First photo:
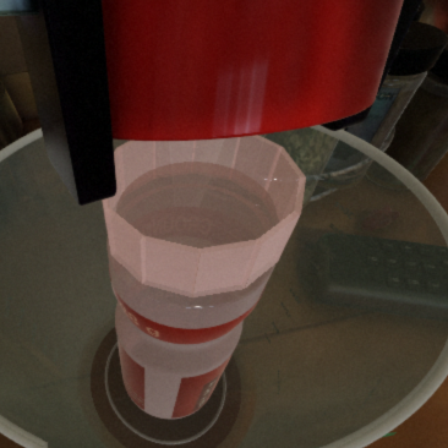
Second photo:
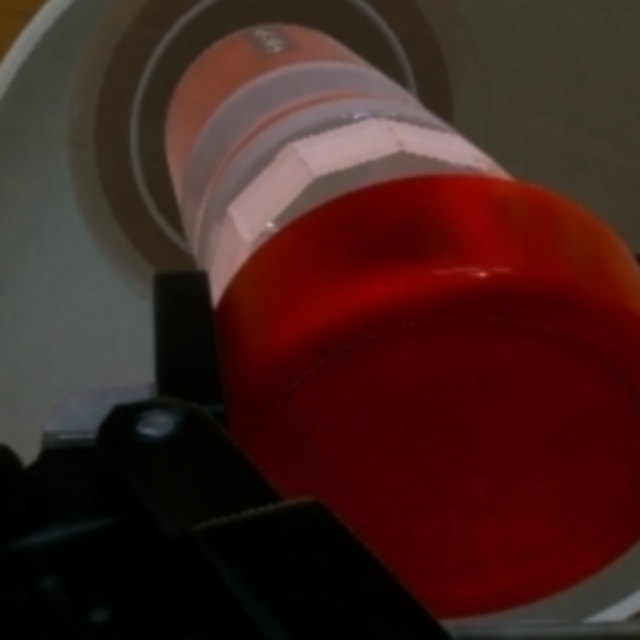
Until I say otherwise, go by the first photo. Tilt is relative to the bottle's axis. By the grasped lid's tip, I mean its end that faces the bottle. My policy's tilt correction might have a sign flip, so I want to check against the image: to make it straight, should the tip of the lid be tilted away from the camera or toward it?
The tip should be tilted away from the camera.
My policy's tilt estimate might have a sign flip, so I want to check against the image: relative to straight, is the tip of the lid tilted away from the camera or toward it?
The tip is tilted toward the camera.
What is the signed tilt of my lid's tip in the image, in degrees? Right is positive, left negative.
7°
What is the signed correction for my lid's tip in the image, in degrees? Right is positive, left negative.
-7°
